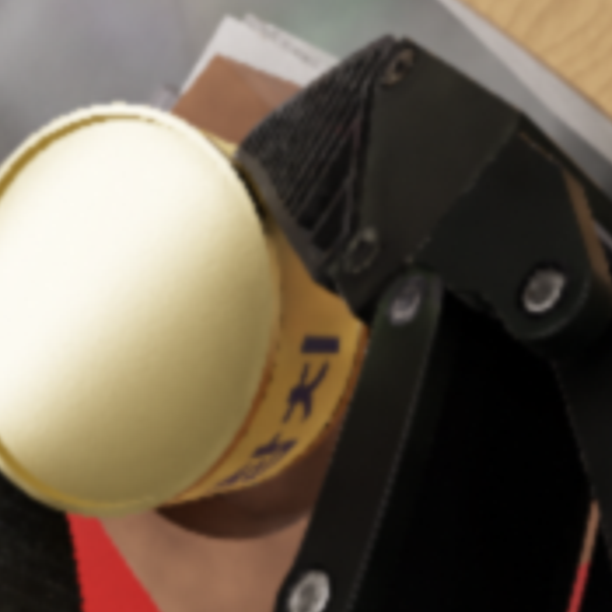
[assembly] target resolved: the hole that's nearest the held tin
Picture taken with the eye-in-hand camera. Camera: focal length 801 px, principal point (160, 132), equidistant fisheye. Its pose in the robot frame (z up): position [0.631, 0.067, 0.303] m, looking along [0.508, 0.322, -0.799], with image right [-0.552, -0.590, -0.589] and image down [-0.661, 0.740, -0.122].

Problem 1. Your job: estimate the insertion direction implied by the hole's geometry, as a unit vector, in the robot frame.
[0.00, 0.00, -1.00]
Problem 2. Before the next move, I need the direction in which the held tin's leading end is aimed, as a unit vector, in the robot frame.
[-0.08, 0.09, -0.99]
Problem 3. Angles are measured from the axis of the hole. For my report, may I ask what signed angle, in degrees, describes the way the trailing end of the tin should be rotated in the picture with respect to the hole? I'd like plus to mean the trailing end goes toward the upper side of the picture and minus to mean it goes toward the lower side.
-7°
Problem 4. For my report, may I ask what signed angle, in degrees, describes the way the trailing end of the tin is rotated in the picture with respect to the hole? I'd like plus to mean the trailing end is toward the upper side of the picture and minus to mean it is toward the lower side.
+7°
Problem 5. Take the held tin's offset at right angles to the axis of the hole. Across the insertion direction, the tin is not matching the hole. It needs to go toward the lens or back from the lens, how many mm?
Back from the lens, 9.6 mm.
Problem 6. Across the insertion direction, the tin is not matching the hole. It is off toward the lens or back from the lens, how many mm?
Toward the lens, 9.6 mm.
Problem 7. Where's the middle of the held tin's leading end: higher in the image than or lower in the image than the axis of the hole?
Higher
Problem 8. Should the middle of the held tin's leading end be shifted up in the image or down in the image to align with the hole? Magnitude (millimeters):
Down, 15.1 mm
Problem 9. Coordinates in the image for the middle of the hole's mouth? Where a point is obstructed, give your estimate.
(211, 386)
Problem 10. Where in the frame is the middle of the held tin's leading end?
(205, 320)
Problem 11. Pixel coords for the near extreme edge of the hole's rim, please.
(359, 359)
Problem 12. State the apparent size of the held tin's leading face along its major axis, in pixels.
338 px
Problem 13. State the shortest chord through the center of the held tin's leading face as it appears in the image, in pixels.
289 px
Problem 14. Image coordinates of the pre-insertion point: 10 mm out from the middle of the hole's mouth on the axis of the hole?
(187, 393)
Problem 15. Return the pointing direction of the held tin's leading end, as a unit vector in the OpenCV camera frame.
[0.58, 0.24, 0.78]
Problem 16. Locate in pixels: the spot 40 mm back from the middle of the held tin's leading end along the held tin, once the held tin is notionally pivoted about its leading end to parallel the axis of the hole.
(81, 334)
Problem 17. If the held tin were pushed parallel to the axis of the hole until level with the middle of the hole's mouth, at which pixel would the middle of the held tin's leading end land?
(233, 316)
